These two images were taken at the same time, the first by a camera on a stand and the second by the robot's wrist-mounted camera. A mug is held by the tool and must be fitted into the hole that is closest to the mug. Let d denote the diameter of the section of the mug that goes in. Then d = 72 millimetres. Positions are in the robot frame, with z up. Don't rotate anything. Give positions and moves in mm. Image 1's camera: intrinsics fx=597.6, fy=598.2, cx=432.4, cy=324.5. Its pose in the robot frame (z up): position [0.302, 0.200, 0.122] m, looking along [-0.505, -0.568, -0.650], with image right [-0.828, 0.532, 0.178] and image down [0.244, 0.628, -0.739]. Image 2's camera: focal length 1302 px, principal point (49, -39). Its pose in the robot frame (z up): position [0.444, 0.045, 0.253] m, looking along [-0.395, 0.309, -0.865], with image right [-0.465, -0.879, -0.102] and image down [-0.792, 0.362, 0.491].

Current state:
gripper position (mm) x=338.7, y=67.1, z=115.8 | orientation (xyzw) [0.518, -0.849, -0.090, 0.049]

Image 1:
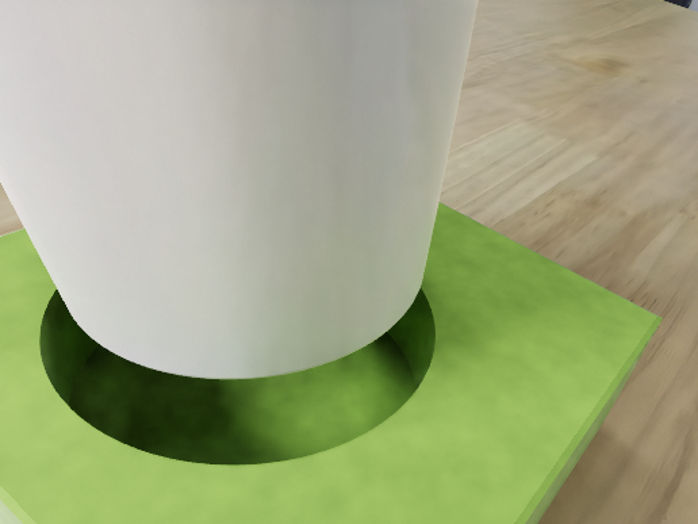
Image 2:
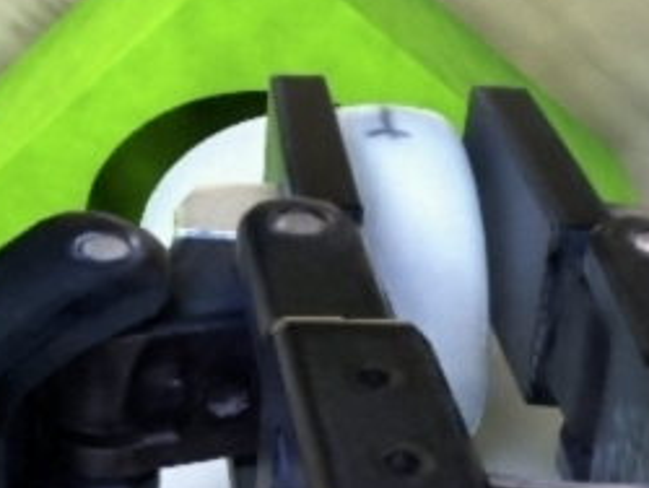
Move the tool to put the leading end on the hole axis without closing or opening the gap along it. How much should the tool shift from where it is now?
x=3.6, y=8.6, z=0.0
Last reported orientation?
[0.518, -0.849, -0.090, 0.049]
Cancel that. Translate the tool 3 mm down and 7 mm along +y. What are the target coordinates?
x=338.7, y=74.1, z=112.8
